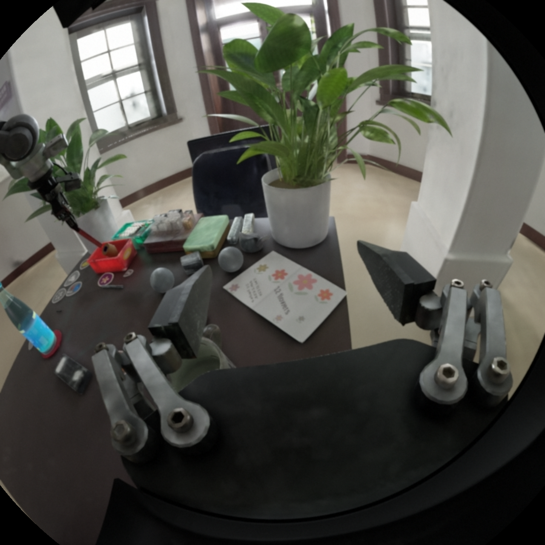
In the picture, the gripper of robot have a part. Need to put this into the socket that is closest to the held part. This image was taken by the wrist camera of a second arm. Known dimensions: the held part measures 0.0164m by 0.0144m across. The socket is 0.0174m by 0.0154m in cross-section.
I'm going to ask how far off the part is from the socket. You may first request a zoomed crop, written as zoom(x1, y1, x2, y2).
zoom(40, 190, 140, 290)
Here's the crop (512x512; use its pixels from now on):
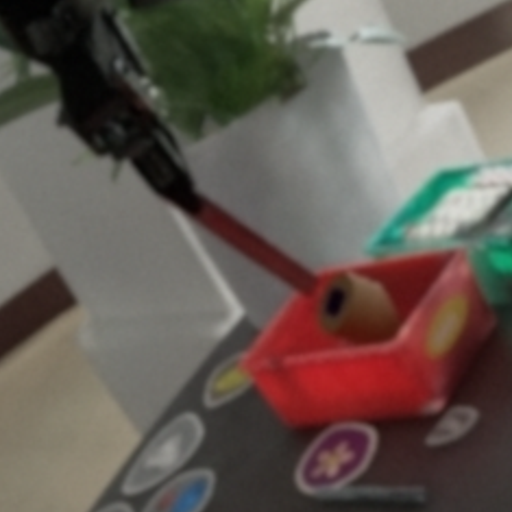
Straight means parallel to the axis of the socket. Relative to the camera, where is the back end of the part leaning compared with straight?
Toward the camera
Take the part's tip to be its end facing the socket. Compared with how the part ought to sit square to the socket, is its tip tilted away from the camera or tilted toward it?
Away from the camera
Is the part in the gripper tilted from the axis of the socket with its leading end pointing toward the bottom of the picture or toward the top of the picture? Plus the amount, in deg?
Down, 9°
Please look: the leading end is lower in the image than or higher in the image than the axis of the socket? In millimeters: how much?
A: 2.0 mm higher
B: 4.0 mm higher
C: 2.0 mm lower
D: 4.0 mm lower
B
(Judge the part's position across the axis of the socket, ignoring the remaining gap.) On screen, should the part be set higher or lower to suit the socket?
lower
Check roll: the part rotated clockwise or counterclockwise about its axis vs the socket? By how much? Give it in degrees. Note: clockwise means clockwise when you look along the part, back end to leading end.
Can't tell exactly from this view: probably between 9° clockwise and 27° counterclockwise. A closer look or another angle would help.
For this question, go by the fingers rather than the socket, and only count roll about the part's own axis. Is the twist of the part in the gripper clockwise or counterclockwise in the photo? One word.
counterclockwise
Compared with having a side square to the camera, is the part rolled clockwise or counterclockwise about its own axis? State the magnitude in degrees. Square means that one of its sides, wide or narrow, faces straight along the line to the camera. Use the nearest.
Can't tell exactly from this view: somewhere between 9° clockwise and 27° counterclockwise. A closer look or another angle would help.
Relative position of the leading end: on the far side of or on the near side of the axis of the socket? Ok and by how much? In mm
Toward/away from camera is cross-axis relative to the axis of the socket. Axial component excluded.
Unclear from this view: probably between 5.0 mm to the near side and 7.0 mm to the far side. I'd look again from closer, or from another side.
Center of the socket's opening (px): (335, 302)
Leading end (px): (309, 284)
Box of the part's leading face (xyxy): [298, 271, 320, 297]
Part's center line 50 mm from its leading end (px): (254, 247)
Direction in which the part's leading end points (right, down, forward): [0.09, 0.33, 0.94]
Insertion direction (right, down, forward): [0.26, 0.22, 0.94]
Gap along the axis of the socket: 19.9 mm
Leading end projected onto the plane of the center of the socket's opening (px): (334, 294)
